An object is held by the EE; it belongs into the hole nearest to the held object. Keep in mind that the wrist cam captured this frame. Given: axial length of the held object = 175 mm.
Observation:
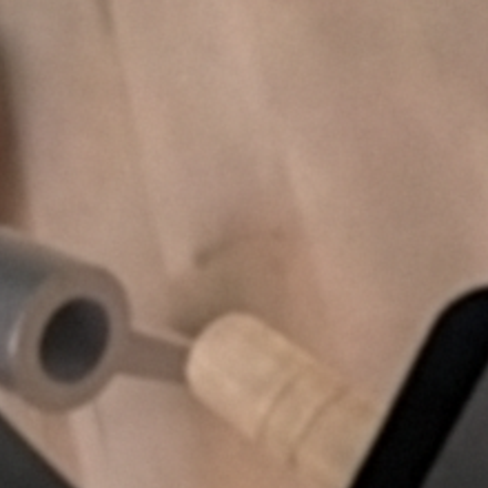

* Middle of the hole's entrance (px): (75, 341)
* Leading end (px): (212, 347)
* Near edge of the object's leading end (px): (191, 337)
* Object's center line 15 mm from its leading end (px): (274, 393)
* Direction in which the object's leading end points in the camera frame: [-0.78, -0.52, 0.35]
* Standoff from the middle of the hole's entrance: 30.4 mm
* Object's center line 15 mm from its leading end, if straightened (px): (278, 375)
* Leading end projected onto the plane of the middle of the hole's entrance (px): (98, 298)
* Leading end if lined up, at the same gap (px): (186, 395)
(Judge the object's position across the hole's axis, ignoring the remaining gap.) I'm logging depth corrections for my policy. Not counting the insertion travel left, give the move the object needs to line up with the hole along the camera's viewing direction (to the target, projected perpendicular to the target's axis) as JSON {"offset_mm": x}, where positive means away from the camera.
{"offset_mm": -1.0}
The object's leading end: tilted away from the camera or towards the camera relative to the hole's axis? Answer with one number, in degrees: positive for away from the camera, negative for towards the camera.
-7.1
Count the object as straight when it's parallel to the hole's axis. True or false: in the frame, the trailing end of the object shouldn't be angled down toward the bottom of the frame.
True
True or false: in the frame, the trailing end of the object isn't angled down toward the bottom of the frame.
False
